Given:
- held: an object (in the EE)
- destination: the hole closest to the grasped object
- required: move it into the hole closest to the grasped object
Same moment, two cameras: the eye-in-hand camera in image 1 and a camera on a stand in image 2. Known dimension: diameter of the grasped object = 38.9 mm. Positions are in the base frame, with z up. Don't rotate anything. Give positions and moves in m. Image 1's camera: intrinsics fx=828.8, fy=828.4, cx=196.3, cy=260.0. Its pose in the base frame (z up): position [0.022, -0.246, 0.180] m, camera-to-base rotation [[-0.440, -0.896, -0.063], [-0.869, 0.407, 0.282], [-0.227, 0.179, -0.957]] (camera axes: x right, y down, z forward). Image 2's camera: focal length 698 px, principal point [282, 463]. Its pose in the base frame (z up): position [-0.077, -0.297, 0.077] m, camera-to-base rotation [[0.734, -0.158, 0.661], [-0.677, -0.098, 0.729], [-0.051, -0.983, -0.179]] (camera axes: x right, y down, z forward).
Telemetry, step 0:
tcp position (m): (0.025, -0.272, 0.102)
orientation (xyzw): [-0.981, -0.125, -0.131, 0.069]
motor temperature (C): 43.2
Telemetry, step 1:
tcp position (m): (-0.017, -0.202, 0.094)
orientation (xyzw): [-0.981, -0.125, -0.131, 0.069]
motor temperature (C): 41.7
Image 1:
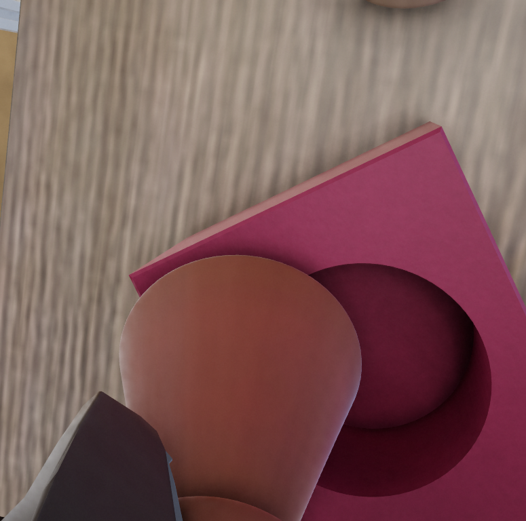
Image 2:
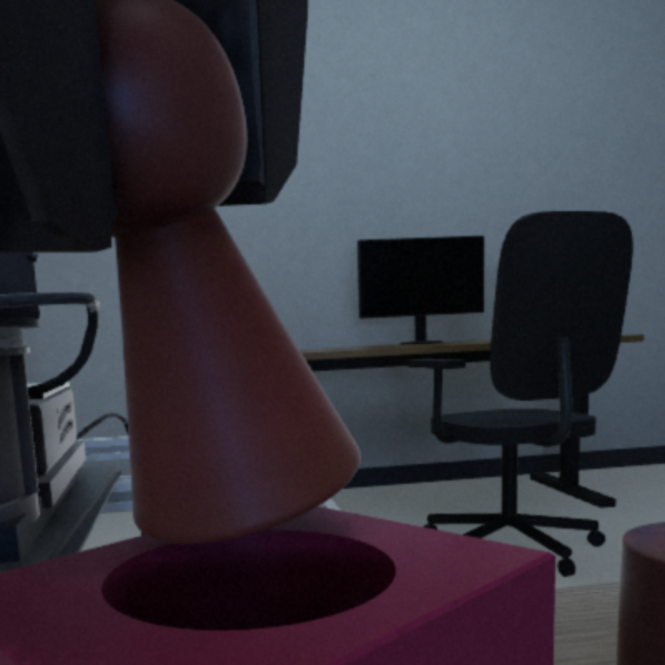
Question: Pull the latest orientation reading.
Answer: [-0.981, -0.125, -0.131, 0.069]

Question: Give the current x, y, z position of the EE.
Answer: (-0.017, -0.202, 0.094)

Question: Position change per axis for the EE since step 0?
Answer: (-0.042, 0.070, -0.008)

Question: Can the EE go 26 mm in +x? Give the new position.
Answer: (0.009, -0.202, 0.094)
